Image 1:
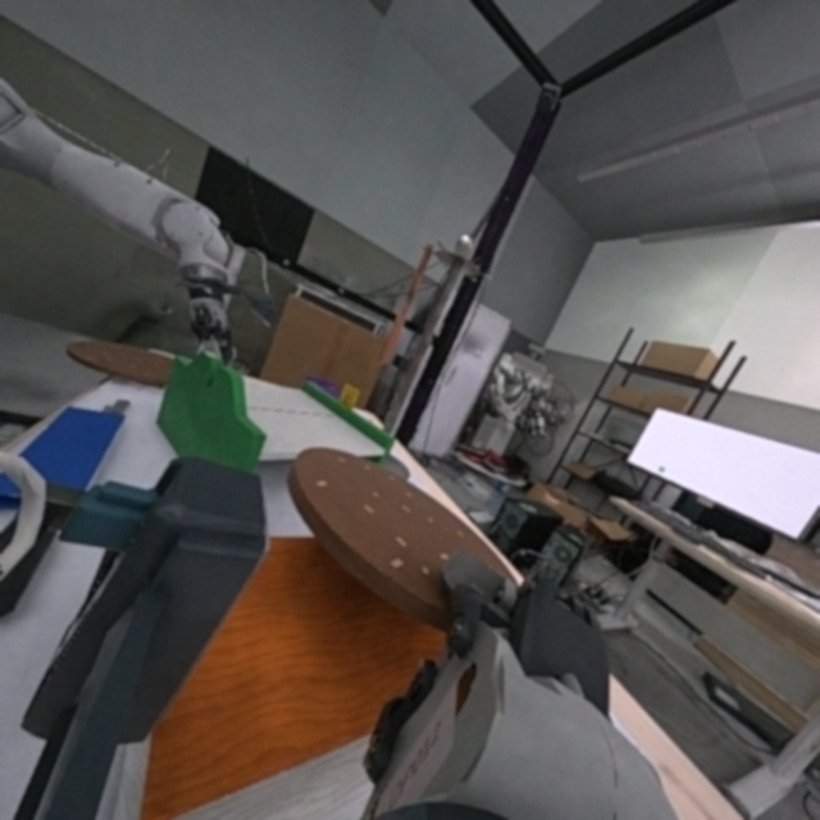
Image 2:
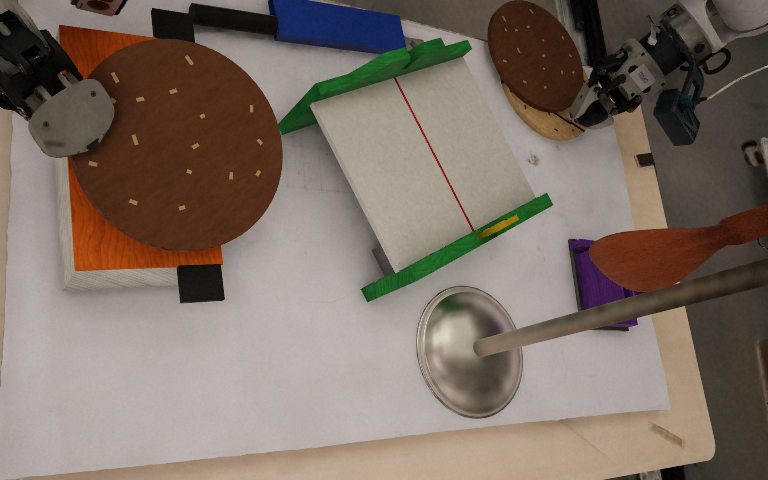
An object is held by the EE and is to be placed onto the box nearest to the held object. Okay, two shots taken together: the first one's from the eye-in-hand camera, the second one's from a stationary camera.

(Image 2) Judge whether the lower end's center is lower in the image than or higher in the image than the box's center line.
Lower
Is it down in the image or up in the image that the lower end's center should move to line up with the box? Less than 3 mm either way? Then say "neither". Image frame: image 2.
Up
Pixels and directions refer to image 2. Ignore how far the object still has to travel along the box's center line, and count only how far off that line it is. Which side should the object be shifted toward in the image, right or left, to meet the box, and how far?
Left, 24 mm
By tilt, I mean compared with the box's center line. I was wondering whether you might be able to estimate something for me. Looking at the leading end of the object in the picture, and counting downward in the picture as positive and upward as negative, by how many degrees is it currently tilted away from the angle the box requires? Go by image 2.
-11.0°
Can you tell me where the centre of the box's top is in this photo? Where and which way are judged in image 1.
[377, 600]
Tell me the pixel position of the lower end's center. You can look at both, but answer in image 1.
[404, 526]
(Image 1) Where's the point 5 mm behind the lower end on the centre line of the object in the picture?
[408, 520]
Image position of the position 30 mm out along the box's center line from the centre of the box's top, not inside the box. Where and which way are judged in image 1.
[397, 560]
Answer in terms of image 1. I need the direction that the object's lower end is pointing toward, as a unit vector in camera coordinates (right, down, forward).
[-0.53, 0.85, 0.02]
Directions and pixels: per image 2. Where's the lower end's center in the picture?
[181, 146]
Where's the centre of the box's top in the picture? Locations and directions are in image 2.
[142, 145]
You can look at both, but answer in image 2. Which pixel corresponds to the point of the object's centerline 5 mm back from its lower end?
[183, 145]
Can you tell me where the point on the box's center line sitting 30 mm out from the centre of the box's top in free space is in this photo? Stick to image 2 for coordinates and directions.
[150, 131]
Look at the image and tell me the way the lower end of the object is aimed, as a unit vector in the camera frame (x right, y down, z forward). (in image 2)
[-0.56, 0.09, 0.83]
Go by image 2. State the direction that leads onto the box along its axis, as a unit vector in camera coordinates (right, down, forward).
[-0.51, 0.28, 0.81]
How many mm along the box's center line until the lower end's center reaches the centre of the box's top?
37 mm
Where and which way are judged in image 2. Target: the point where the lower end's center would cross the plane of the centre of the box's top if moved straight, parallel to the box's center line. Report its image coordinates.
[169, 163]
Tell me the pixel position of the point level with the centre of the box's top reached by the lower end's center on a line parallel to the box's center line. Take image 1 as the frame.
[383, 571]
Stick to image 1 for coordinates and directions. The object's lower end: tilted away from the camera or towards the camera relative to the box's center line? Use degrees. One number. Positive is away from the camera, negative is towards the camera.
-9.4
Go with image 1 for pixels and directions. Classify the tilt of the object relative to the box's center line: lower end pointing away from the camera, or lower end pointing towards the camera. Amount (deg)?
9.4° towards
